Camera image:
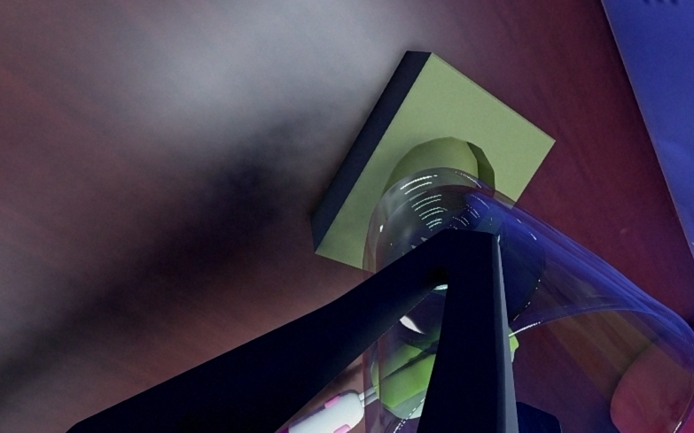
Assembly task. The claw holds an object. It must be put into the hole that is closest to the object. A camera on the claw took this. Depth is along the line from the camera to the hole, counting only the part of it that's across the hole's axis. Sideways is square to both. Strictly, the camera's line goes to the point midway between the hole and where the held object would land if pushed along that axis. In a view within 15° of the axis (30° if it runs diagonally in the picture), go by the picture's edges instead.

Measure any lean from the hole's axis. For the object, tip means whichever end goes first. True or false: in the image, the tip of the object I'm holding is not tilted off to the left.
True
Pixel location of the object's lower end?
(432, 225)
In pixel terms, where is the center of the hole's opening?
(441, 195)
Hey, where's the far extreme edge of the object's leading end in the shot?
(466, 262)
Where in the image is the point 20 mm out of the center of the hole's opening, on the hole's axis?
(457, 211)
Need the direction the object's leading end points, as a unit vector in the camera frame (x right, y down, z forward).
[-0.20, -0.34, 0.92]
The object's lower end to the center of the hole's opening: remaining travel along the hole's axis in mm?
26.6 mm
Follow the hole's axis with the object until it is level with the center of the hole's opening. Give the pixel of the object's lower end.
(413, 201)
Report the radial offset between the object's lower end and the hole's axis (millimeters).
16.8 mm
